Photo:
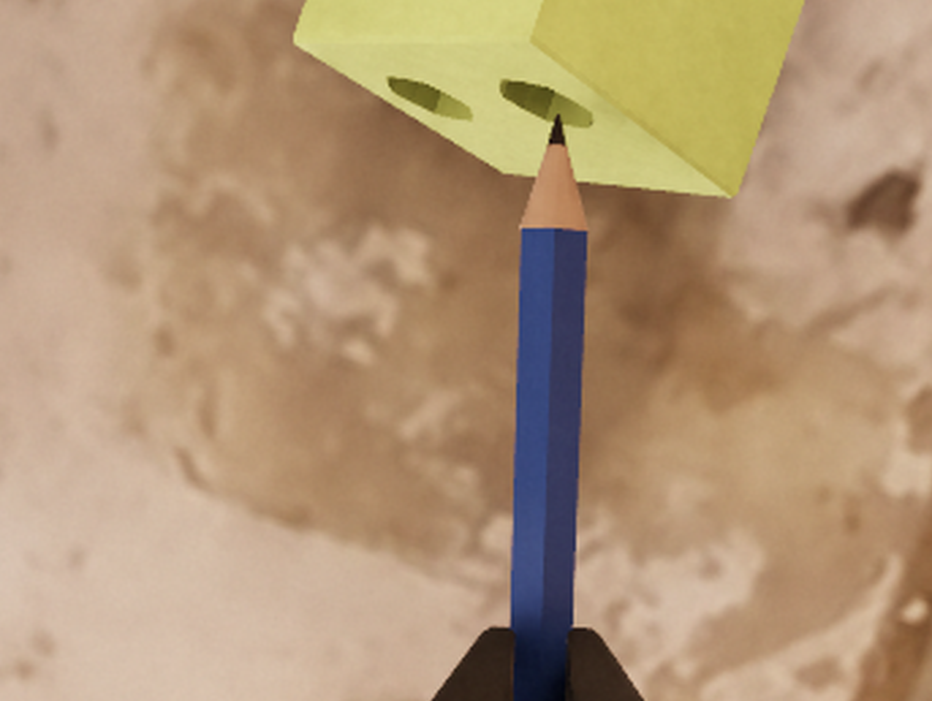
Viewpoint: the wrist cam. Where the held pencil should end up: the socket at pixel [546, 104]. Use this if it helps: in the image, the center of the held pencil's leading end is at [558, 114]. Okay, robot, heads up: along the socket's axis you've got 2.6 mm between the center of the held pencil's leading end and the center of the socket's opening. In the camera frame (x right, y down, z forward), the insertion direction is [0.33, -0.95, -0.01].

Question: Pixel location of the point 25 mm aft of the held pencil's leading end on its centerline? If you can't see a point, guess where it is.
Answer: [549, 374]

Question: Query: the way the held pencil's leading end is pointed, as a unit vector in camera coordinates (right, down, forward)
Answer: [0.04, -0.99, -0.14]

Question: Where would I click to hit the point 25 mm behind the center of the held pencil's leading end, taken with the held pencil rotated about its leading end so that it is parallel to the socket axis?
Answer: [473, 359]

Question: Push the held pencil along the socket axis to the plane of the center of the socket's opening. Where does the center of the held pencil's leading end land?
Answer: [566, 88]

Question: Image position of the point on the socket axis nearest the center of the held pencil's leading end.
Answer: [538, 128]

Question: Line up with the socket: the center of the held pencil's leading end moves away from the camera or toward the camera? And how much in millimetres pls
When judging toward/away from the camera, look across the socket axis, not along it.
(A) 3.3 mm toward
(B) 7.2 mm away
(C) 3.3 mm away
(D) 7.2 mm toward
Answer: B

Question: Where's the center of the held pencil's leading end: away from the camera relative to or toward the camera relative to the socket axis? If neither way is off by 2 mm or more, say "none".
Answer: Toward

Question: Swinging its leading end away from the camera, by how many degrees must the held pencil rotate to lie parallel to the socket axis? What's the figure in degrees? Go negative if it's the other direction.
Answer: 6

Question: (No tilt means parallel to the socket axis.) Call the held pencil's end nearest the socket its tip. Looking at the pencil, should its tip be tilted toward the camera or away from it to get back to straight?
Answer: away

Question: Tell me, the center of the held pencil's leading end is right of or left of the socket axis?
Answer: Right

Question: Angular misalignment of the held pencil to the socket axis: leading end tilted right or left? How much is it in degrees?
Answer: Left, 18°

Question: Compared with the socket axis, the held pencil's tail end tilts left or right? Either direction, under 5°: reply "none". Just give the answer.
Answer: Right
